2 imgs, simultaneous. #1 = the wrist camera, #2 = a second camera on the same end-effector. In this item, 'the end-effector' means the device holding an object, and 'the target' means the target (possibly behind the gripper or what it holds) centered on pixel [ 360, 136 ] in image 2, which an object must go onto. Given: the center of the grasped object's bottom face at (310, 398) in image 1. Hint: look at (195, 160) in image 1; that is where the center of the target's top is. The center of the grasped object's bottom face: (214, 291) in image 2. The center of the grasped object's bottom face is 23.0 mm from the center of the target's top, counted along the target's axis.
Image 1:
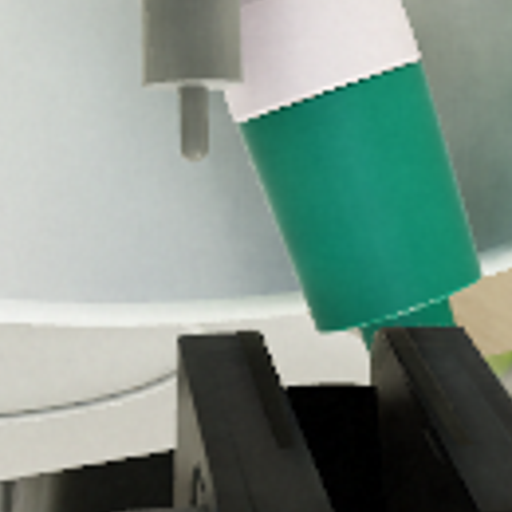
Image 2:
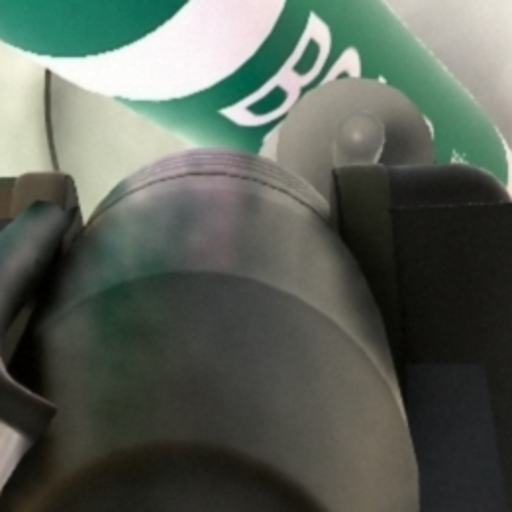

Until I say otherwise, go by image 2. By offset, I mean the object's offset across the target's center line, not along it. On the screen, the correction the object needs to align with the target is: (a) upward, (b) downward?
(a) upward
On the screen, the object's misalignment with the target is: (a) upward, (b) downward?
(b) downward
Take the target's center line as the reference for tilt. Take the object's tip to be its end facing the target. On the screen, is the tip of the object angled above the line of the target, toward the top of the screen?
No
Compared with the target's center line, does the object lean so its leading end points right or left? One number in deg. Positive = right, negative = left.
-1
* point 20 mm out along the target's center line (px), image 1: (213, 381)
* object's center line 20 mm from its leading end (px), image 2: (204, 370)
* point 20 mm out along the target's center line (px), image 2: (381, 175)
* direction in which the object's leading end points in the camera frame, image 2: [0.08, 0.01, 1.00]
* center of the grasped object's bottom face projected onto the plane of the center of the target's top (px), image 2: (225, 222)
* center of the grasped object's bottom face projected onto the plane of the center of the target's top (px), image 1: (286, 138)
